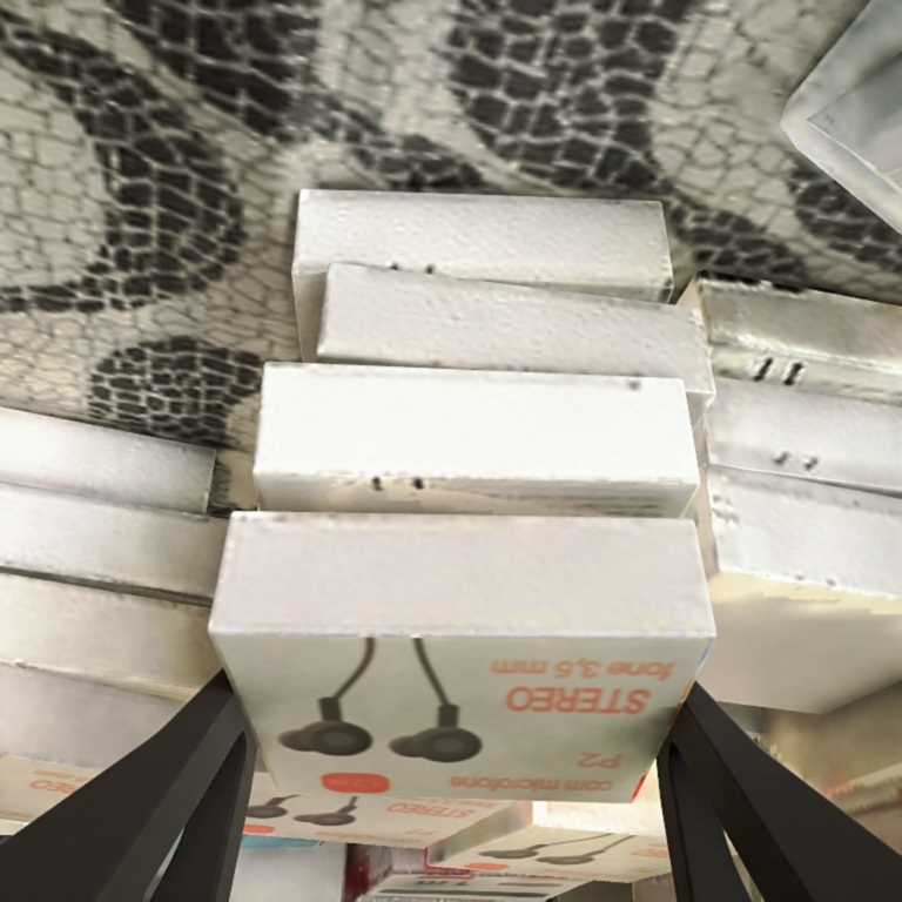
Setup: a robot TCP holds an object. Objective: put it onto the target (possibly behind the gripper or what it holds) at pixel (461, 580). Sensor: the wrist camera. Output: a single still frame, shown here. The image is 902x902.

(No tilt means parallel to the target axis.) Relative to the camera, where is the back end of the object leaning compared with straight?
Toward the camera
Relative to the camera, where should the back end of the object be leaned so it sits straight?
Away from the camera
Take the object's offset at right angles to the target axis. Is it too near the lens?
Yes
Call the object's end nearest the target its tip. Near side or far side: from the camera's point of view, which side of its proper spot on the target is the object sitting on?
Near side
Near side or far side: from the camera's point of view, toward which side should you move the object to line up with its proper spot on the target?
Far side
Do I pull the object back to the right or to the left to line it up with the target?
right
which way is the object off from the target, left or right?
left
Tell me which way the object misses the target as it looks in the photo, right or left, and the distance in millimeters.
Left, 1 millimeter
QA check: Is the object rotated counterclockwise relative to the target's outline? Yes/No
Yes
